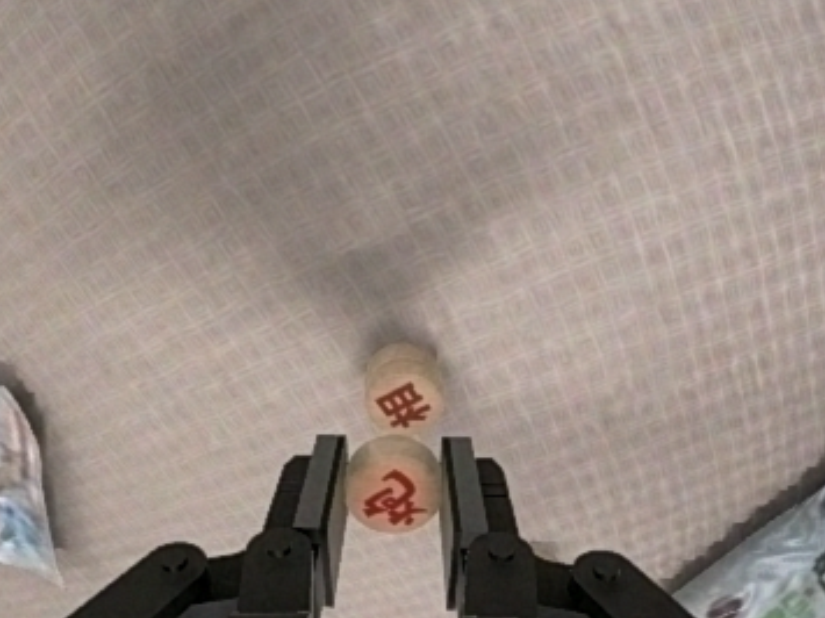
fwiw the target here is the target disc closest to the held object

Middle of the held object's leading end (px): (394, 472)
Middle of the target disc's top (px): (404, 408)
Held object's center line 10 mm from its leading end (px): (393, 496)
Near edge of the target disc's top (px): (406, 375)
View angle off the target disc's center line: 35.0°
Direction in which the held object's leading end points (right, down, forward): [0.03, -0.38, 0.92]
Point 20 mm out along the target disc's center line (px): (401, 449)
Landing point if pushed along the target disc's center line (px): (399, 394)

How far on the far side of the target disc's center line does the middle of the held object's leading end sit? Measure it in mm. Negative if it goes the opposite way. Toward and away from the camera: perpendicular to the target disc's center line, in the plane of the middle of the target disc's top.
-5

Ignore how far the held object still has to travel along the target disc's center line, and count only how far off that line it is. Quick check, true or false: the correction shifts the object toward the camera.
False

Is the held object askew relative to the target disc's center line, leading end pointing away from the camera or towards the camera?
Away

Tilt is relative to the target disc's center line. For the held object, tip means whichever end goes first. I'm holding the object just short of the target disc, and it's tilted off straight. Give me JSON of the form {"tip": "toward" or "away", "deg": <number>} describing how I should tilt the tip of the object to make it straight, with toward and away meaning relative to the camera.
{"tip": "toward", "deg": 7.5}

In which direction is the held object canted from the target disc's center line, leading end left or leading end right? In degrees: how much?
1.1° left
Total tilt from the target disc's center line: 7.5°
